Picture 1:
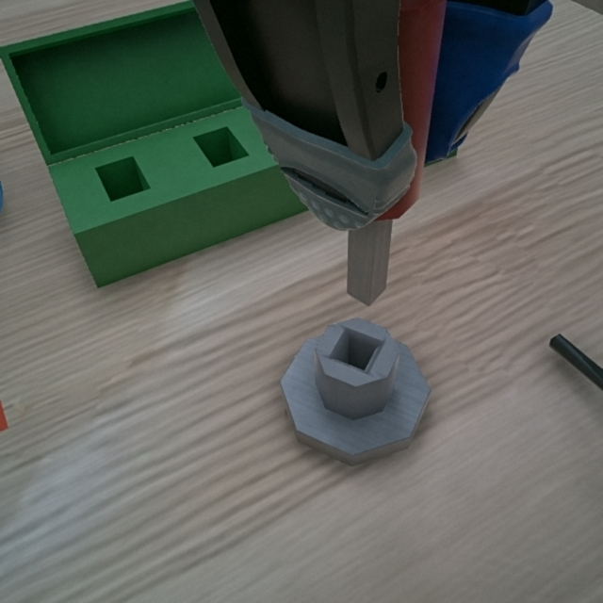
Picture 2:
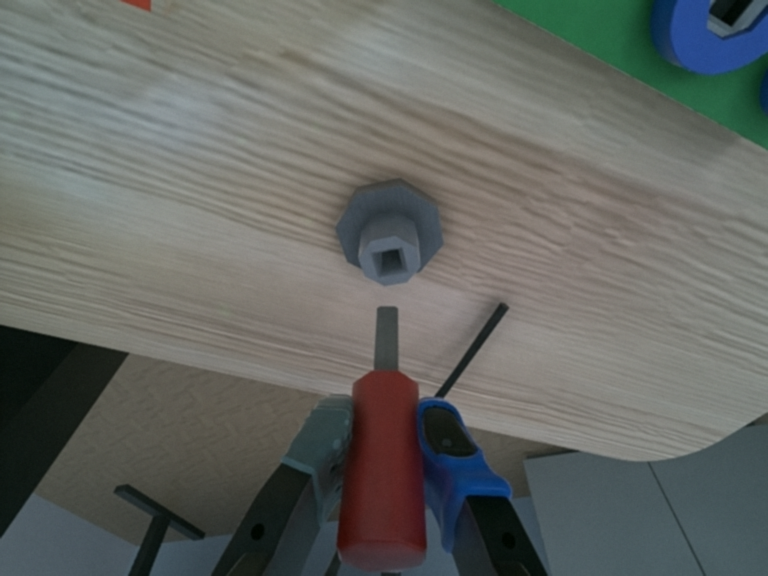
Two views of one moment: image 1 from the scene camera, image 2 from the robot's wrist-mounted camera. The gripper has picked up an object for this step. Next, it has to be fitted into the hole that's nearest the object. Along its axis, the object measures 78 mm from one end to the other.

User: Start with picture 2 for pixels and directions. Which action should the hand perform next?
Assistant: Roll the object 12 deg anticlockwise, as seen from its rear end. Shift the object 2.1 mm toward the viewer. Then push it straight in.
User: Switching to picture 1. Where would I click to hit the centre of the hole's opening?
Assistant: x=356, y=350
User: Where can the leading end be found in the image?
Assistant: x=366, y=295
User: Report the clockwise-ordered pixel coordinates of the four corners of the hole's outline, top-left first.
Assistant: x=346, y=329, x=382, y=342, x=367, y=372, x=330, y=357
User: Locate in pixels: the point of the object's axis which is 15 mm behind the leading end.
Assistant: x=368, y=255
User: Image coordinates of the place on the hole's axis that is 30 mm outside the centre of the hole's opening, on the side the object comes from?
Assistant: x=360, y=284
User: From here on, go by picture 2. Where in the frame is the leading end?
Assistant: x=387, y=311
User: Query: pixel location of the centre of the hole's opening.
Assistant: x=389, y=262
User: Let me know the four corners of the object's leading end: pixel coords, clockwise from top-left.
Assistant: x=377, y=304, x=397, y=304, x=397, y=319, x=378, y=319
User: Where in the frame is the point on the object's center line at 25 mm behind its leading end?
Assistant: x=386, y=365
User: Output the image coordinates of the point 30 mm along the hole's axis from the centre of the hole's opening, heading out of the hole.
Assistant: x=388, y=312
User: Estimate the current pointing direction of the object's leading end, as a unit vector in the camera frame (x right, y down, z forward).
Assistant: [0.02, -0.63, 0.78]
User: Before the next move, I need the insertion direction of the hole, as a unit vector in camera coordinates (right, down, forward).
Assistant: [0.02, -0.63, 0.77]
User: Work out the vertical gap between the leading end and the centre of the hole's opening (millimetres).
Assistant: 27.5 mm
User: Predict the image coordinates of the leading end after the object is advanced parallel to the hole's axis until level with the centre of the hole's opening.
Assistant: x=388, y=266
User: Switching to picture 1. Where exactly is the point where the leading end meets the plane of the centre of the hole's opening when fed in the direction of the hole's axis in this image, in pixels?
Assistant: x=361, y=354
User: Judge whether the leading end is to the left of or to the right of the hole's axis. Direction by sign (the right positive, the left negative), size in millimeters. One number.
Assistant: 1.5
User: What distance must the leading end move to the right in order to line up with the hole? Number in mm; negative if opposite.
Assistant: -1.5
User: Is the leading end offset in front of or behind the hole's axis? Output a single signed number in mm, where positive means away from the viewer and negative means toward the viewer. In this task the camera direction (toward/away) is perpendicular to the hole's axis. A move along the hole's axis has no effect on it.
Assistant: -1.5
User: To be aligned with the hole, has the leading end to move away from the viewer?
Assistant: Yes
